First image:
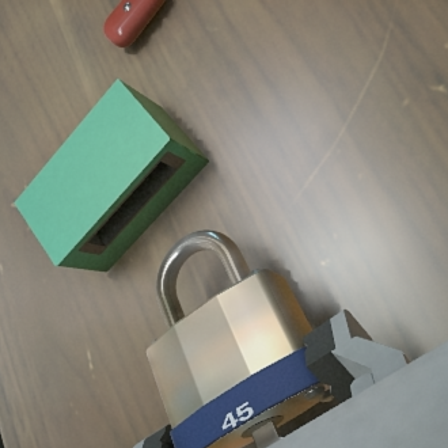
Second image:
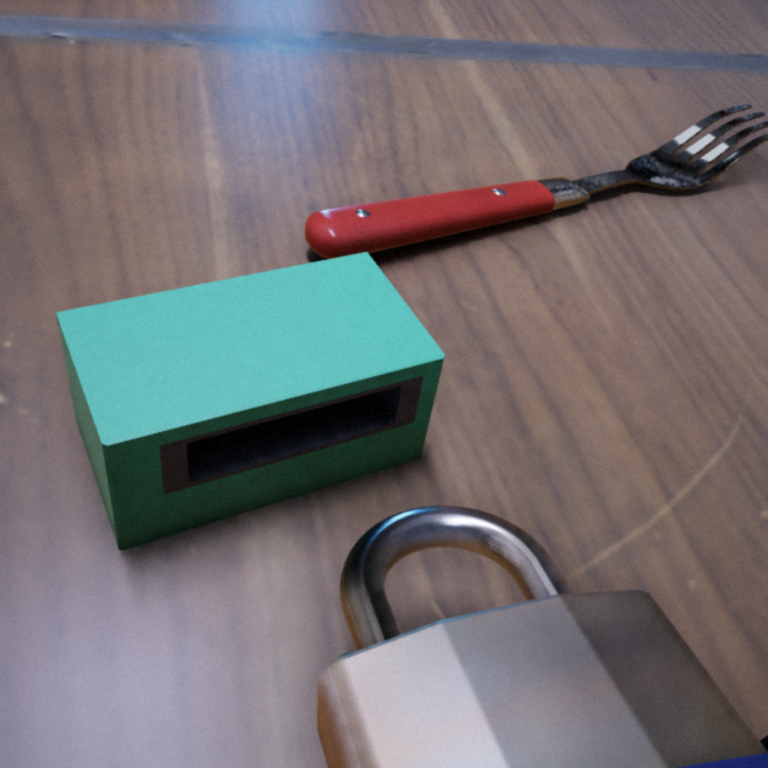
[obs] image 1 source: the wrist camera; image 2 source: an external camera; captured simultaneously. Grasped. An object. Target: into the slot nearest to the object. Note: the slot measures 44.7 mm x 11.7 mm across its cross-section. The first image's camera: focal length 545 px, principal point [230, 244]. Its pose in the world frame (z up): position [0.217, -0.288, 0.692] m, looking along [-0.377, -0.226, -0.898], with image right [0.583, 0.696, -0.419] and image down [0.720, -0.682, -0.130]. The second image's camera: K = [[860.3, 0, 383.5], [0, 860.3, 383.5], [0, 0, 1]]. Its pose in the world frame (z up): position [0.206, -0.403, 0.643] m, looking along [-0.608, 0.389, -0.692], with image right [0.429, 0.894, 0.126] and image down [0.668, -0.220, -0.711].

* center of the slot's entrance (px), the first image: [131, 205]
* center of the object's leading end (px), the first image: [182, 240]
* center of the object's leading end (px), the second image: [415, 514]
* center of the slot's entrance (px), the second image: [298, 433]
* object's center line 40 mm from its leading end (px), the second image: [510, 704]
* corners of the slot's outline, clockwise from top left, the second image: [186, 443], [401, 385], [394, 424], [188, 483]
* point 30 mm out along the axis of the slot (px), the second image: [363, 551]
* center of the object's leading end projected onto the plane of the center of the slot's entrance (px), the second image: [344, 400]
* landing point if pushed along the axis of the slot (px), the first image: [138, 185]

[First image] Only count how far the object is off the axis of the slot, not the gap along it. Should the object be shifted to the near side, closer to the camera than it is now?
No

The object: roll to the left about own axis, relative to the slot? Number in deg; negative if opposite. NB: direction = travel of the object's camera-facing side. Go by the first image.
0.0

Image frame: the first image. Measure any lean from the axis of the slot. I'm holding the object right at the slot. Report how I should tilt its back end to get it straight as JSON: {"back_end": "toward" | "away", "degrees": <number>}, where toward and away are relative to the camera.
{"back_end": "away", "degrees": 7.5}

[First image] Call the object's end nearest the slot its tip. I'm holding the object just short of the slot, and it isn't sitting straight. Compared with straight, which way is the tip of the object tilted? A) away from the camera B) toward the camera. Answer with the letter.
A

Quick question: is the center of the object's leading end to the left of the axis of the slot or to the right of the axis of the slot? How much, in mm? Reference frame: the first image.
right, 7 mm

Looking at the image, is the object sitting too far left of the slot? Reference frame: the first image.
No

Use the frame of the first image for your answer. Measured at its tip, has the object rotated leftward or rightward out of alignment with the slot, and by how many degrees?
Rightward, 12.9°

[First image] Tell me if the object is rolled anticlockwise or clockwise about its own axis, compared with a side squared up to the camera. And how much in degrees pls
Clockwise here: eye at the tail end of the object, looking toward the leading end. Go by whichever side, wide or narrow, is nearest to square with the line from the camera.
anticlockwise, 25.5 degrees

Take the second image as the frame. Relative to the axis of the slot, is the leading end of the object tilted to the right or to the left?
right
